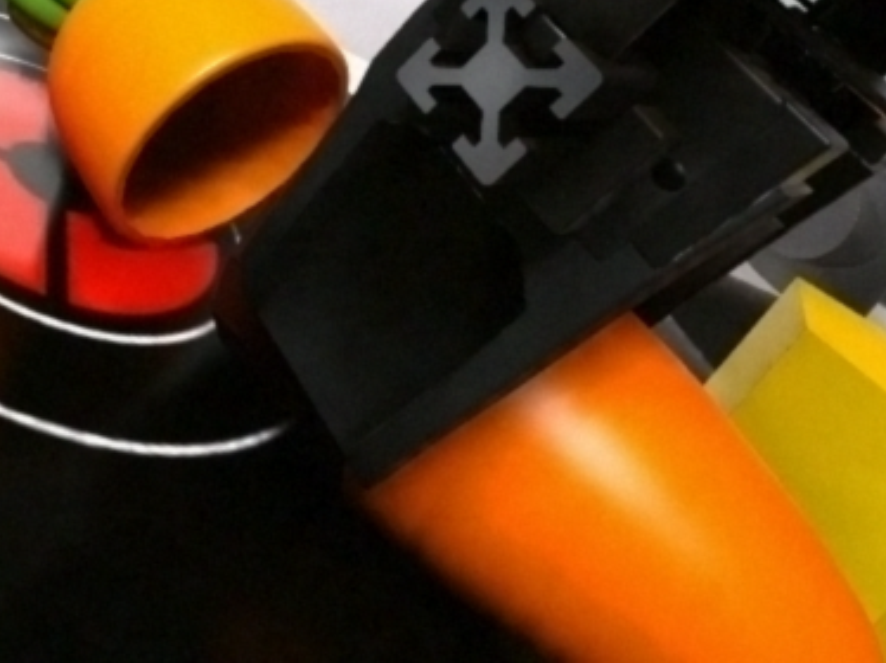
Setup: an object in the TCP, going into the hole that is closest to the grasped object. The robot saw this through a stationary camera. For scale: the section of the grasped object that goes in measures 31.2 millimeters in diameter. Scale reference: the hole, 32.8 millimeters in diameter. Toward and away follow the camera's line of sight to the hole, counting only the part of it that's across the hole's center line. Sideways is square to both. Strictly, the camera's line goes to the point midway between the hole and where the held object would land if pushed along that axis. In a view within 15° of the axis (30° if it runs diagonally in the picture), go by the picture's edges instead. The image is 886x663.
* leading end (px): [306, 238]
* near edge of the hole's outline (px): [194, 92]
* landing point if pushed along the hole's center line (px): [246, 159]
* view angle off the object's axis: 67 degrees
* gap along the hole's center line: 13.9 mm

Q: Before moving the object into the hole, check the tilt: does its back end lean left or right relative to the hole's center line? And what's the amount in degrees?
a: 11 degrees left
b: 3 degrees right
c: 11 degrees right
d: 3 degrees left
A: c

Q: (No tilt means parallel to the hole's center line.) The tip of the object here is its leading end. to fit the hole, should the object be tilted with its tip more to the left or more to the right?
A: right

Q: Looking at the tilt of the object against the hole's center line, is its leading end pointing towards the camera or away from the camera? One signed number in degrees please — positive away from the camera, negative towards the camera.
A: 2

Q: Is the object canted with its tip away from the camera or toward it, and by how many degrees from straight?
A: Tip away from the camera, 2°
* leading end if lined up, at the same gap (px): [296, 228]

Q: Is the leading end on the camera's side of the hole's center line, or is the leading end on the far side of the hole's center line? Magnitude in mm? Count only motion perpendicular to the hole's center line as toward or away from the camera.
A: far side, 4.3 mm

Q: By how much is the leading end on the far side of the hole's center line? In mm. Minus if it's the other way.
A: 4.3
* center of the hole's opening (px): [236, 147]
